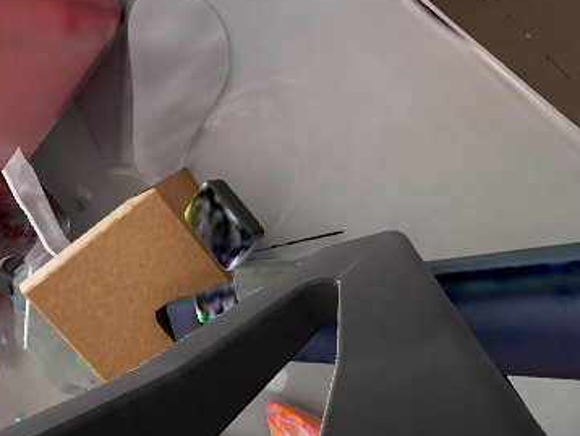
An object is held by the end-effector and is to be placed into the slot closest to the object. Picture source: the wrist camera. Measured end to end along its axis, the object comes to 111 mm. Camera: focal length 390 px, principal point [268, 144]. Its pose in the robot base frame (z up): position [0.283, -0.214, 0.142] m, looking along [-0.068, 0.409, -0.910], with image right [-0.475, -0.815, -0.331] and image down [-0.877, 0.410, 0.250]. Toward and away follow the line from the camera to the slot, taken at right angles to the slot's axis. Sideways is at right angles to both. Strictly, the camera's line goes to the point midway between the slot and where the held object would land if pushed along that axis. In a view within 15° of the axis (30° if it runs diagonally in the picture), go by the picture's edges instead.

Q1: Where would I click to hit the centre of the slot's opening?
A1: [178, 326]
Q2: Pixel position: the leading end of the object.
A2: [179, 324]
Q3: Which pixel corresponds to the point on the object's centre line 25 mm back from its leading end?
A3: [235, 325]
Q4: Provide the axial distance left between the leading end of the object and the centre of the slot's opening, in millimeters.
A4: 1.5
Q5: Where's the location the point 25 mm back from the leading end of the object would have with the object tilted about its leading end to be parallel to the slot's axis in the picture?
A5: [220, 341]
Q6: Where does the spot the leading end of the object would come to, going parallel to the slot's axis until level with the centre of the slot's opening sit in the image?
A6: [177, 324]
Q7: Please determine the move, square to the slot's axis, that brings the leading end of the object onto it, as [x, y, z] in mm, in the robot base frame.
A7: [-0.7, 0.1, 0.1]
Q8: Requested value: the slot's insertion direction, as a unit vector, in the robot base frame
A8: [0.00, 0.87, -0.50]
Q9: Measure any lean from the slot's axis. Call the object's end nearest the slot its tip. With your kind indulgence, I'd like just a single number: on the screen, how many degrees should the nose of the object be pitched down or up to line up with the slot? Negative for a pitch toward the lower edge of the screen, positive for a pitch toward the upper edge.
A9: +9.6°
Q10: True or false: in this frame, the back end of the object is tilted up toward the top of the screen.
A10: True
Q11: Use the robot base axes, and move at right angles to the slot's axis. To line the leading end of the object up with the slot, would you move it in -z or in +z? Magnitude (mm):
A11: 0.1 mm +z
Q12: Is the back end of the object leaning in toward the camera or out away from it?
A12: away
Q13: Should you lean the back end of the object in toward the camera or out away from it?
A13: toward
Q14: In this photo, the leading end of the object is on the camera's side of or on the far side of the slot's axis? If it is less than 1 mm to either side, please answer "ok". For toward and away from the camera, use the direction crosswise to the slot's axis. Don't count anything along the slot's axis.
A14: ok
